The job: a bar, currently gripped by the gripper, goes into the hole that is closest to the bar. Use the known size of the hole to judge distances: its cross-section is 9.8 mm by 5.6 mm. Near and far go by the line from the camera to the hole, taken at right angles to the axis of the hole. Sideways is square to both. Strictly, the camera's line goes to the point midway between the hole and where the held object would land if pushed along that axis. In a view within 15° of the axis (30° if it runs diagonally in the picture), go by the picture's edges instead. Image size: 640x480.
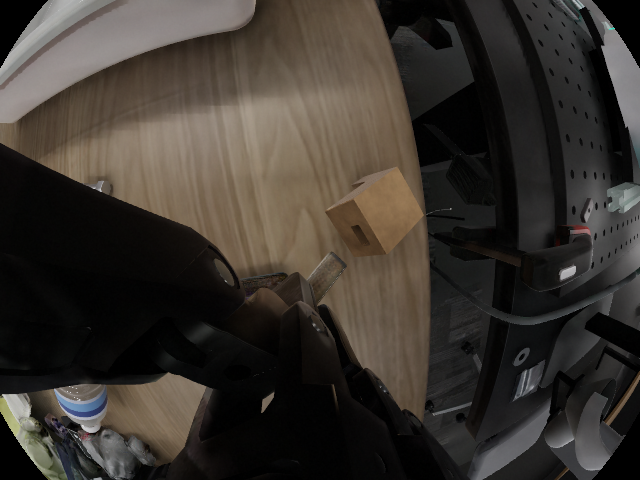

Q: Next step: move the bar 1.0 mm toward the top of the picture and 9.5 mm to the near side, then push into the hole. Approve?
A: Not yet. Swing the bar's tail end 9 deg toward the top of the picture, pivoting on its leading end. Turn it 12 deg clockwise, as seen from its tail end. Then make that move, and guide it straight in.
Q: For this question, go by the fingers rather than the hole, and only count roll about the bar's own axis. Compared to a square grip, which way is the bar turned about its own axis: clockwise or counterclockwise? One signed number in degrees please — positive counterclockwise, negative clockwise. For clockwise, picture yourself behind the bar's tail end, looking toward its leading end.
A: 12
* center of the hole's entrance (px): [360, 235]
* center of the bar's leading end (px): [337, 259]
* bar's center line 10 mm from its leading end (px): [323, 277]
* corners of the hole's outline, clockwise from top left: [350, 226], [358, 224], [371, 245], [362, 246]
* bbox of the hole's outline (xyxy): [350, 224, 371, 246]
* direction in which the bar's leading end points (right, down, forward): [0.59, -0.67, 0.45]
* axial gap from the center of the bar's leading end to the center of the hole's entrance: 9.9 mm
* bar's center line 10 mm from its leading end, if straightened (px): [320, 274]
